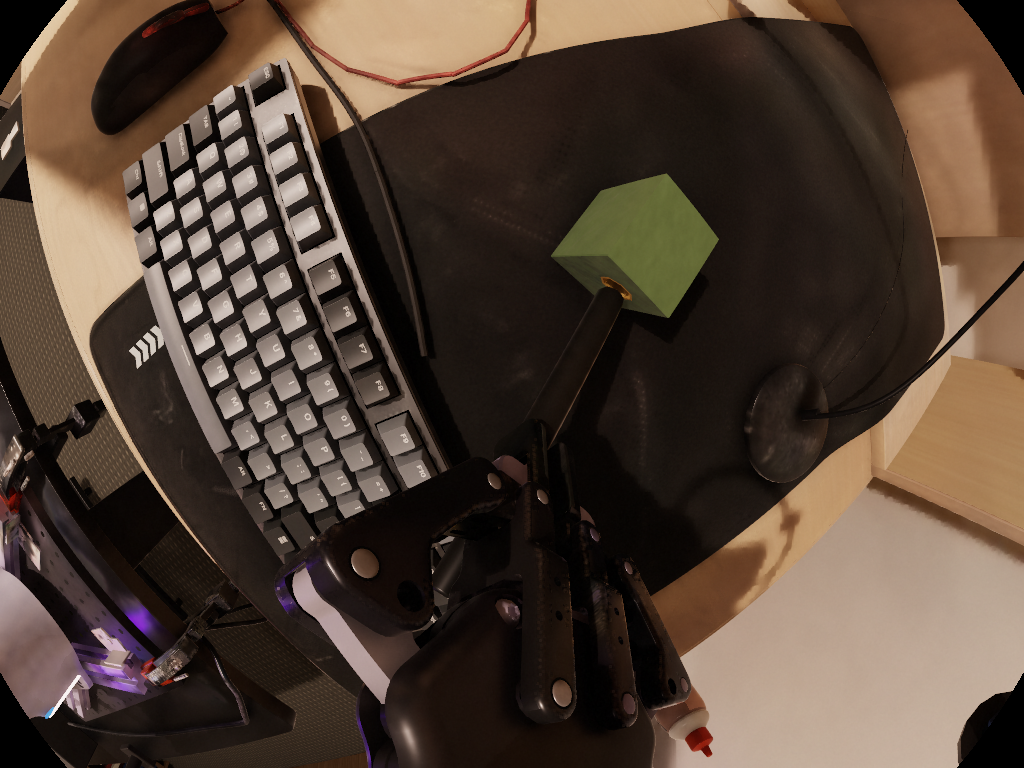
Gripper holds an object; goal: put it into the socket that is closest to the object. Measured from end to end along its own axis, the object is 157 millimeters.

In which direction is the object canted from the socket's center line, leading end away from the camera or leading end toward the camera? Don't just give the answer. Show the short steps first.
If it were straight, the object would be seen about 74° from end-on
It's seen about 49° from end-on
Its tail end leans 74 - 49 = 25° toward the camera, so its leading end points away from the camera
Final answer: away
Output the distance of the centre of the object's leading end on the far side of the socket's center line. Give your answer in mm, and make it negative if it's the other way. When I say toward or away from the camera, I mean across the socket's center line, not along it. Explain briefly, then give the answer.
Leading end at [611, 295], socket at [616, 288]
Gap along the axis ≈ 3.7 mm
Pushed straight in, it lands at [615, 290]
Its miss has a component of 1.7 px away from the camera
Scale that way ≈ 0.56 px/mm
Offset = 1.7 / 0.56 = 3.0 mm
Final answer: 3.0
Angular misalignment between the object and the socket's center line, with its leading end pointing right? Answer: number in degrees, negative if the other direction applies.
-6
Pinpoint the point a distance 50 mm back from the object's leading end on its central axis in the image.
[571, 371]
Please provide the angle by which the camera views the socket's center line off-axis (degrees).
73°
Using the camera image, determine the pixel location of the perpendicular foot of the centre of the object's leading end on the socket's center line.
[612, 294]
